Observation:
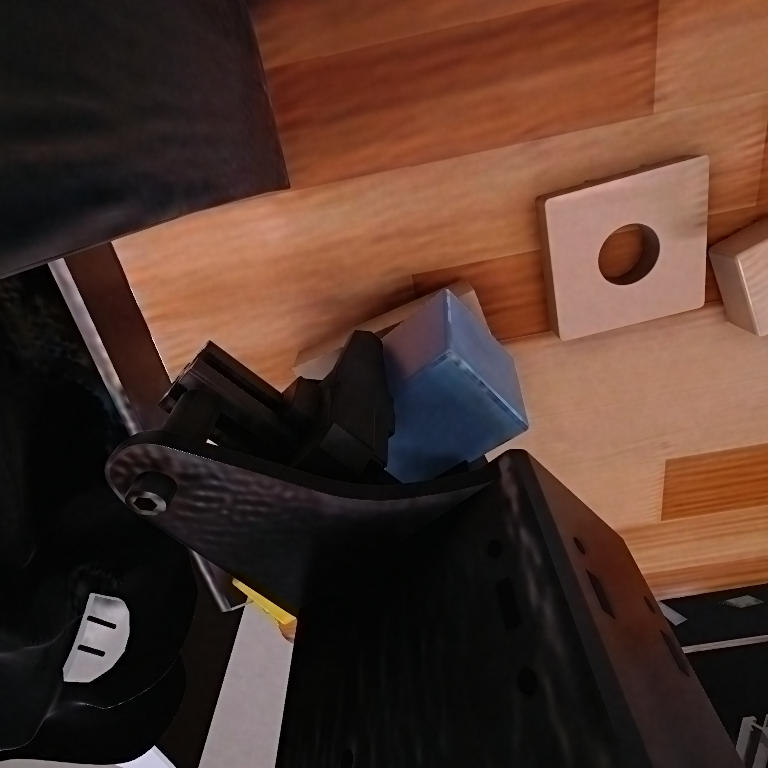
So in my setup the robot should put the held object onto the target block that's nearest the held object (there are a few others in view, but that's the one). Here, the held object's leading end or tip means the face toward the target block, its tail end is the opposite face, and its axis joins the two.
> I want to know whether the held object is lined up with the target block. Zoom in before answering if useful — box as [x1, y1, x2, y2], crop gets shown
[200, 190, 600, 590]
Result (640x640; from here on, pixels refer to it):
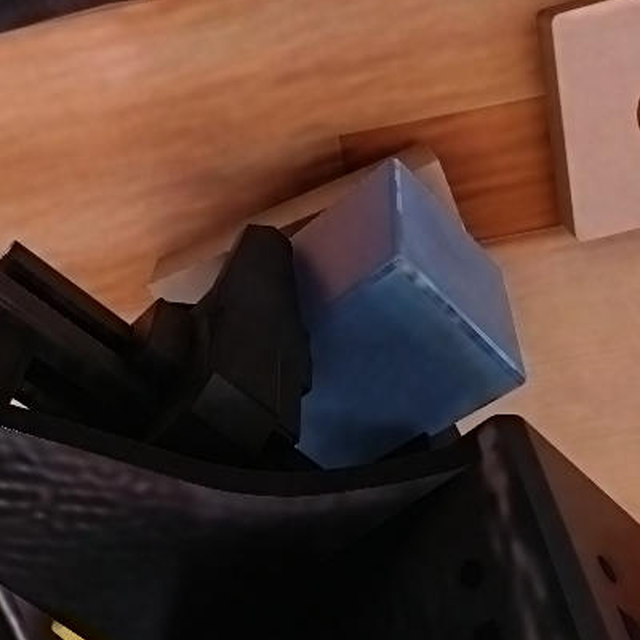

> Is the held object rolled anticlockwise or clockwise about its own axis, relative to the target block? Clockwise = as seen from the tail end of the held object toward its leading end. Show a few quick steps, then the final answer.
Across its leading end, its midline runs from (260, 260) to (371, 356)
Matched to the target block, that would run from (285, 246) to (347, 366)
So it's rolled about 21° anticlockwise
=> Anticlockwise

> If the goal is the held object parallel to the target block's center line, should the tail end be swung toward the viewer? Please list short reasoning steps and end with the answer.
If it were straight, the held object would be seen about 26° from end-on
It's seen about 38° from end-on
Its tail end leans 38 - 26 = 12° away from the viewer, so its leading end points toward the viewer
=> Yes

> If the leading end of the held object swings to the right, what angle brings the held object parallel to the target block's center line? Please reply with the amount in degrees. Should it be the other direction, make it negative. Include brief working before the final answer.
Leading end at (318, 310)
20 mm back along its center line: (310, 386)
If it were straight, that would be at (323, 365)
The difference has a component of 15.6 px to the left
At about 6.3 px/mm, that's 15.6 / 6.3 = 2.5 mm
Its tail end leans asin(2.5 / 20) = 7° that way, so its leading end points to the right
=> -7

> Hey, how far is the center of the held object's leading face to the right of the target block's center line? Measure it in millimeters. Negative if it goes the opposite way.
-0.5

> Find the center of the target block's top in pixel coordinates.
(318, 288)

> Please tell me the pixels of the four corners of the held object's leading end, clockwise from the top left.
(153, 346), (393, 152), (505, 268), (261, 427)

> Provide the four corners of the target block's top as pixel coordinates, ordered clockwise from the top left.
(145, 283), (440, 157), (489, 293), (213, 400)

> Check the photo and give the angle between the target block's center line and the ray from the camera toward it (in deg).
24 degrees

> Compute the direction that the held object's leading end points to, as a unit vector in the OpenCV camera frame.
[0.09, -0.61, 0.79]

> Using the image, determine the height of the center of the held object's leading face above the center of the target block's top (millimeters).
10.4 mm

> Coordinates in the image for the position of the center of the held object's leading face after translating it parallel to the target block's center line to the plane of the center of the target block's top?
(315, 286)
